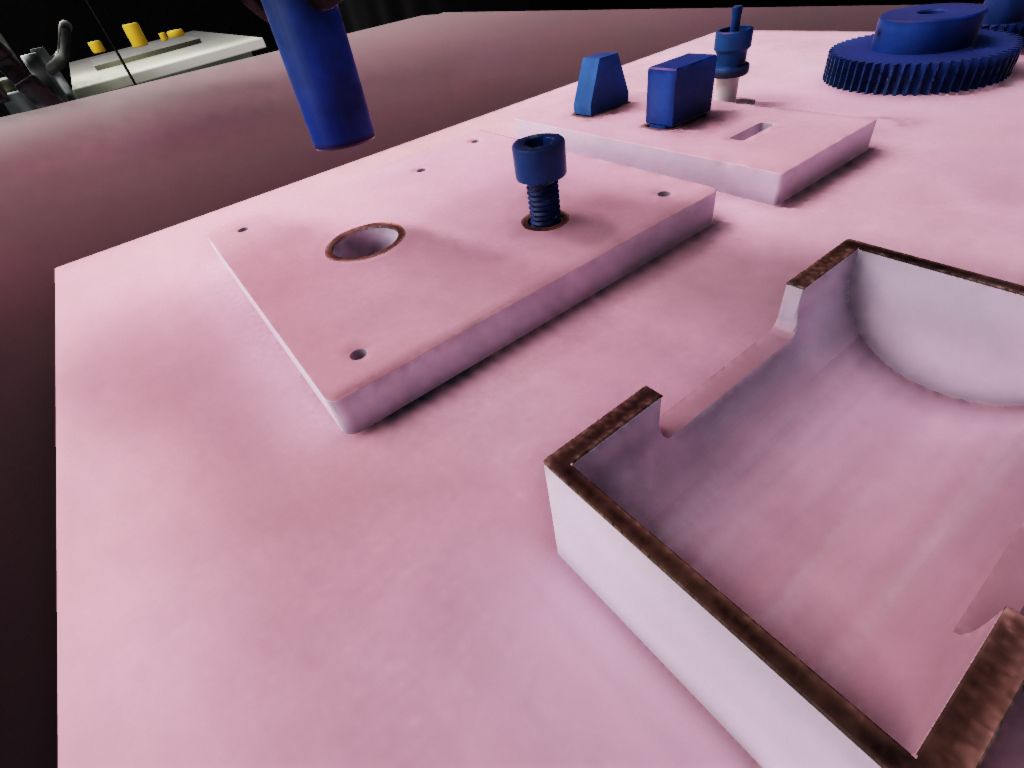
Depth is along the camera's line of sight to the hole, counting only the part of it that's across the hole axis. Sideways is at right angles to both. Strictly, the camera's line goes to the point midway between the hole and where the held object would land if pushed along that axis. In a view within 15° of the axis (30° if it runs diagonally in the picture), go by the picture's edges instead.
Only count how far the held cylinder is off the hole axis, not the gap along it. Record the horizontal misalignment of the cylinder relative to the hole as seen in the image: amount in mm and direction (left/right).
3.8 mm right
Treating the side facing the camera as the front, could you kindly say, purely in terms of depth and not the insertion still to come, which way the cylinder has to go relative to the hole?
Toward the front
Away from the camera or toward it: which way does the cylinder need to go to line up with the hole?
toward
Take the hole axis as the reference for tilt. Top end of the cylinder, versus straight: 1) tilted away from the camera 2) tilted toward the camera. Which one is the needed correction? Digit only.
2
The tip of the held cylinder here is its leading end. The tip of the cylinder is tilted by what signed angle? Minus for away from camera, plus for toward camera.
+4°
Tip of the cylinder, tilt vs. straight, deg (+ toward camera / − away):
4°
